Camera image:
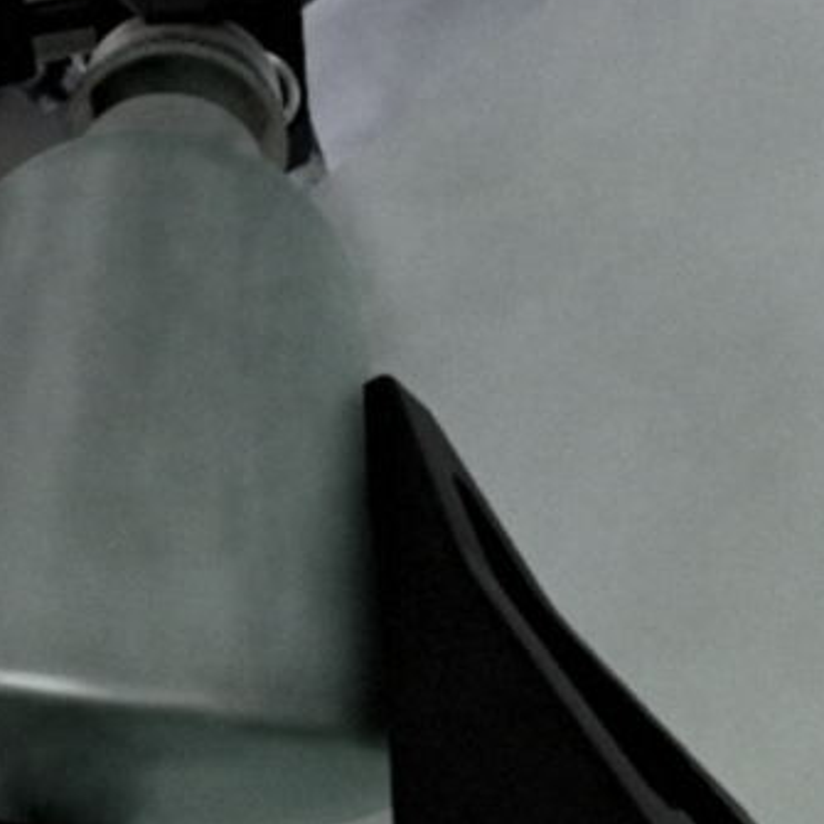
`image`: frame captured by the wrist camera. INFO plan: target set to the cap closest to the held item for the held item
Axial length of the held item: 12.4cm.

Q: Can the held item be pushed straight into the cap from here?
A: Not yet. Tilt the held item's back end 4° closer to the camera, pivoting on its leading end. Shift the held item 3.4 mm closer to the camera. Then guide it straight in.
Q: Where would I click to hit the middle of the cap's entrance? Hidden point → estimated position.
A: (174, 150)
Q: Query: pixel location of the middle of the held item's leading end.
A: (169, 179)
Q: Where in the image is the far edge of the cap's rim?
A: (162, 237)
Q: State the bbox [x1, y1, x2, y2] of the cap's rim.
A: [71, 53, 278, 237]
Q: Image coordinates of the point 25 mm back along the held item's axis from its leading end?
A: (160, 249)
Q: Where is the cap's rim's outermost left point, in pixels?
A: (70, 136)
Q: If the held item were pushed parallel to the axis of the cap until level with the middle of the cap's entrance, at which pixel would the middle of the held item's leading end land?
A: (171, 163)
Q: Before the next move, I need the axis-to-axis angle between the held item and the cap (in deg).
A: 4
